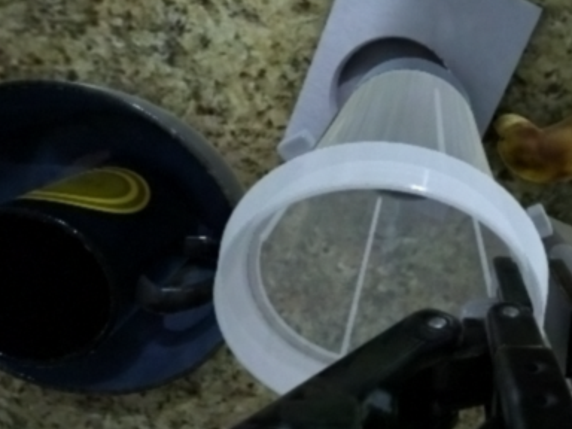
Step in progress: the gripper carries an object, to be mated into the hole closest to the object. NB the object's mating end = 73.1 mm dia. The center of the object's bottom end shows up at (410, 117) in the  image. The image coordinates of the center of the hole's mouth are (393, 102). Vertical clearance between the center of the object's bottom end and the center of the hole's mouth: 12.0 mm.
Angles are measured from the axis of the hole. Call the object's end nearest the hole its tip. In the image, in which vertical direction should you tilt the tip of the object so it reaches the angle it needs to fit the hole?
Down
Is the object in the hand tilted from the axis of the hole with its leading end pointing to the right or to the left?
Right
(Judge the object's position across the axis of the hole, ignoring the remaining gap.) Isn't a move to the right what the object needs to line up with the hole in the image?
No
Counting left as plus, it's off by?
-10.2 mm
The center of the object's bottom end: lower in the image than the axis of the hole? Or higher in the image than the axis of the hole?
Lower
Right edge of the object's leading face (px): (471, 118)
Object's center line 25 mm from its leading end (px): (408, 135)
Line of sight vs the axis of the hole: 6.0°
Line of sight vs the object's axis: 22.8°
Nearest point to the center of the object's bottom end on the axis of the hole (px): (392, 104)
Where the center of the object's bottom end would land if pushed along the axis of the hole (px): (411, 115)
